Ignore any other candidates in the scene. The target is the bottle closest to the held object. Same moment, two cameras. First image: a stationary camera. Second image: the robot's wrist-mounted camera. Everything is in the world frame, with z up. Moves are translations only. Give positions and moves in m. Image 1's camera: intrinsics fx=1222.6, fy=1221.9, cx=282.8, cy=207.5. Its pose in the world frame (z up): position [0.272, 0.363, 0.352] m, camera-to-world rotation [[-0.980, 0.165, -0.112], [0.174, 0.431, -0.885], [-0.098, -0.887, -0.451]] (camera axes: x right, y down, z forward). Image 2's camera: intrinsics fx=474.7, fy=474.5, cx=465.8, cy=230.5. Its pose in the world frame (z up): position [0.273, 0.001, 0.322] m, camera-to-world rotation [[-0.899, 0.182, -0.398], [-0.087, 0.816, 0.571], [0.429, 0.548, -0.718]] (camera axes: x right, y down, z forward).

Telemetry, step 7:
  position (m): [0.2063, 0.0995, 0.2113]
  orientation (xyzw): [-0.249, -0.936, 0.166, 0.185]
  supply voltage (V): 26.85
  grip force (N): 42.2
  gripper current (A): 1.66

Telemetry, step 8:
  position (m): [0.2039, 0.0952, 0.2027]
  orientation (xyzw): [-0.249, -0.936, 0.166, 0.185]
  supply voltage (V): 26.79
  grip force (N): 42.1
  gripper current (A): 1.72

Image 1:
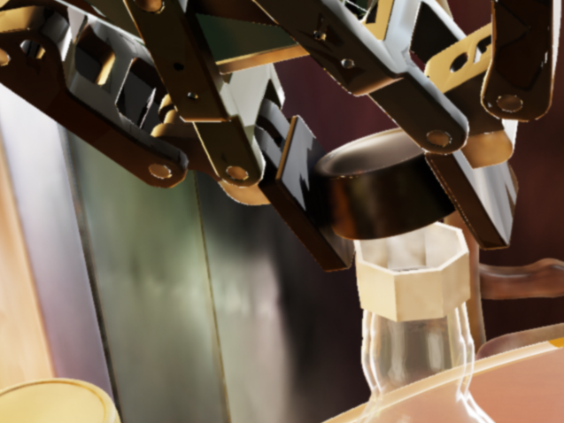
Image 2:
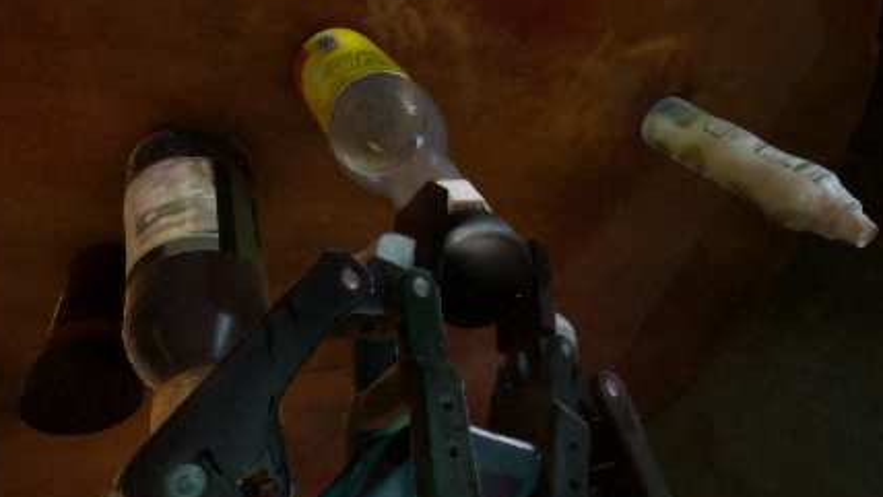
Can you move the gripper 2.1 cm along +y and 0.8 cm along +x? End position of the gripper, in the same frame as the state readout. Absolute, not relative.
[0.2119, 0.1162, 0.2027]
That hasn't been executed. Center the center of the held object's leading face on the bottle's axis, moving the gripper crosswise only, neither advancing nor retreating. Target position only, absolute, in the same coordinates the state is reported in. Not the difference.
[0.2014, 0.0935, 0.2027]
